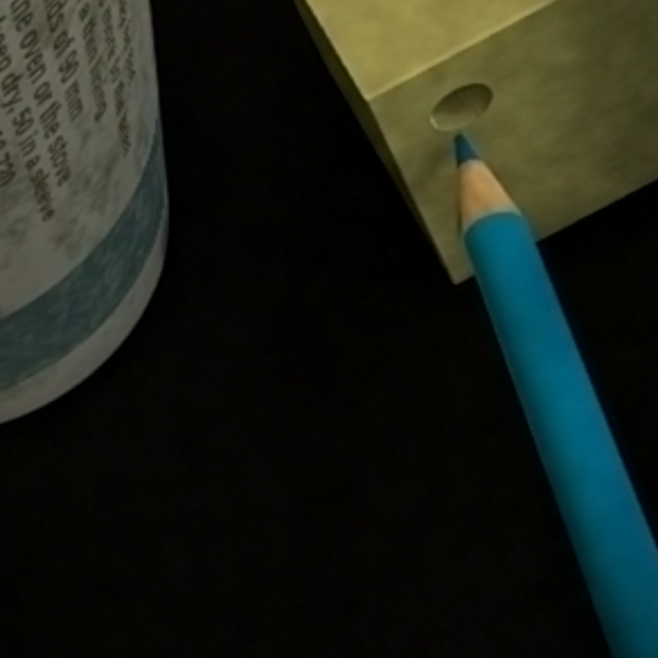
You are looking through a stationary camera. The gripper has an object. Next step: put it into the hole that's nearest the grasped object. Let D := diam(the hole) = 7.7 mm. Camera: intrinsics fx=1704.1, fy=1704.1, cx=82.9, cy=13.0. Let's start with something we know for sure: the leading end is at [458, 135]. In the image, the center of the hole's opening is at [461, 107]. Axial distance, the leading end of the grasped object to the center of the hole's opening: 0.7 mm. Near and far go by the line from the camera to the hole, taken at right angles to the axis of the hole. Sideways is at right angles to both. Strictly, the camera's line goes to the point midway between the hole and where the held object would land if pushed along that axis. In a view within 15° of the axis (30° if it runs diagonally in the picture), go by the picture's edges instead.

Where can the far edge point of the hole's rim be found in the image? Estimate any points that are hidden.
[471, 122]
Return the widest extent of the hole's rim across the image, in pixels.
69 px
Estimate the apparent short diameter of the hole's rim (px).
37 px
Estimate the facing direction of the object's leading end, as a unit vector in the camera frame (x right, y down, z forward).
[-0.11, -0.67, 0.73]
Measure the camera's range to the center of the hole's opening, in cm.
19.8 cm
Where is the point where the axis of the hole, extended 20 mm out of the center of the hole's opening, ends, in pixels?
[549, 243]
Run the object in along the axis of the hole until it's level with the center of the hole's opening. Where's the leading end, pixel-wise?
[455, 130]
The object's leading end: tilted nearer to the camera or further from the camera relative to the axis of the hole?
further
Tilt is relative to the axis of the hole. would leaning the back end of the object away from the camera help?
yes
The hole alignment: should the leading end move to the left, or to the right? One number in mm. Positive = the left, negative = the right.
-2.0
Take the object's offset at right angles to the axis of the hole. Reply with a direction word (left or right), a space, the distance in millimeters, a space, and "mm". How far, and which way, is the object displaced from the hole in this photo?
left 2.0 mm
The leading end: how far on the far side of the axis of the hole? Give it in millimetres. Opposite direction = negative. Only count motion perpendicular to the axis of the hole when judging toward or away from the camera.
+3.6
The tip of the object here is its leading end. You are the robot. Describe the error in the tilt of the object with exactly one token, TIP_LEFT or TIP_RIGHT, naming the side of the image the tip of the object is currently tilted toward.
TIP_RIGHT
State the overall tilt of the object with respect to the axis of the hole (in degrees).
12 degrees
